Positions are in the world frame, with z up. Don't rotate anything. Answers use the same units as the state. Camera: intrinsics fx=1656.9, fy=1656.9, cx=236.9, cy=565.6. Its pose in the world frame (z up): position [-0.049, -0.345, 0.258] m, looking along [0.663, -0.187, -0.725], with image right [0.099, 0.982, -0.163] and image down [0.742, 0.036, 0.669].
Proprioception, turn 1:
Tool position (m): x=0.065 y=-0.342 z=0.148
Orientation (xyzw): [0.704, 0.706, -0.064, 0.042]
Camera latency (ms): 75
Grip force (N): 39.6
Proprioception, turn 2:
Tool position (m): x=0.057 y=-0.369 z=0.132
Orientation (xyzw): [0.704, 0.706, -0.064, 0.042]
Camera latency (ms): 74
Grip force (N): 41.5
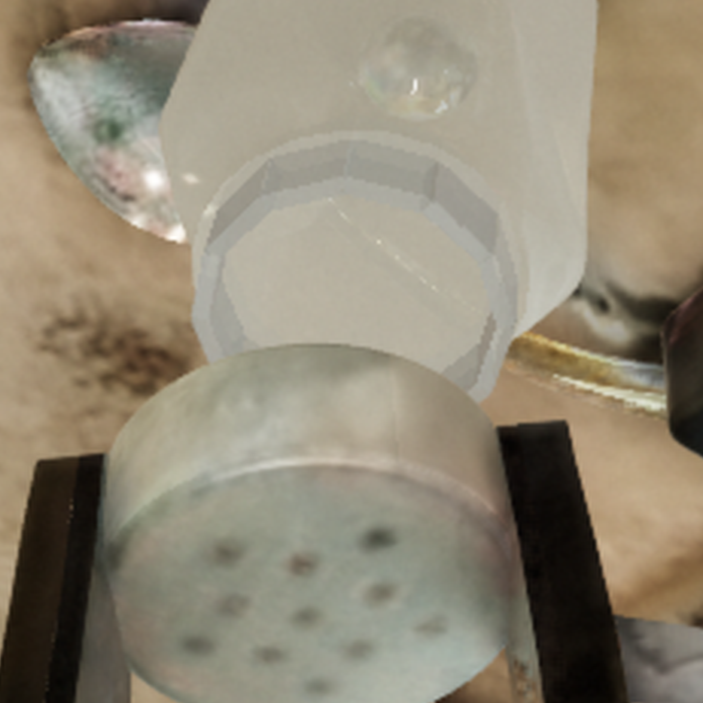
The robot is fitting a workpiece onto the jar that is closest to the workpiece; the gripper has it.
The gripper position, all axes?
x=0.057 y=-0.369 z=0.132
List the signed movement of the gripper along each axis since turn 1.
x=-0.008 y=-0.027 z=-0.016
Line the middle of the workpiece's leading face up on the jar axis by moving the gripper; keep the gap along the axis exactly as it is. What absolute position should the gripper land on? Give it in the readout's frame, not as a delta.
x=0.053 y=-0.367 z=0.132
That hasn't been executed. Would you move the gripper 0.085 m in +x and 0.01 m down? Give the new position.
x=0.142 y=-0.369 z=0.122
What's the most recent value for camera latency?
74 ms
